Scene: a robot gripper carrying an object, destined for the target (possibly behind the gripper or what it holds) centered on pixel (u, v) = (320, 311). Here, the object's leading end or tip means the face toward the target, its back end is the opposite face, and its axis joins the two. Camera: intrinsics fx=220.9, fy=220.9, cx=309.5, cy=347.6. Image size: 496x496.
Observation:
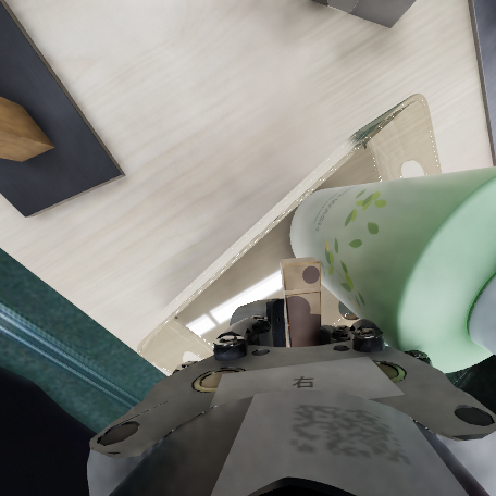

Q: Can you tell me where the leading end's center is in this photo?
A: (301, 327)
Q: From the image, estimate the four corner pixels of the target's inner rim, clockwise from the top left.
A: (135, 351), (422, 91), (461, 280), (267, 425)
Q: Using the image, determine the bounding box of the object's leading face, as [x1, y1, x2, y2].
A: [279, 256, 317, 379]
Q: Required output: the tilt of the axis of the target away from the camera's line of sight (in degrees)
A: 30.4
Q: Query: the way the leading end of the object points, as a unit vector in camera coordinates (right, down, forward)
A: [-0.22, -0.53, 0.82]
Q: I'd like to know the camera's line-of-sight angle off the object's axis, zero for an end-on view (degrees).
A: 28.9
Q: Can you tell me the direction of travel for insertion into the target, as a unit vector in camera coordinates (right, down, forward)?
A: [-0.28, -0.53, 0.80]
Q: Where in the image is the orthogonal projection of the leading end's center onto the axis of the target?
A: (332, 326)
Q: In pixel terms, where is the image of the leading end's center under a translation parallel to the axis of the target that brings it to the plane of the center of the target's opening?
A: (292, 311)
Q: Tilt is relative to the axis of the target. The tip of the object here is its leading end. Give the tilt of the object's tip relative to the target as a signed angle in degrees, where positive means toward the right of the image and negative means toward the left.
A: +3.6°
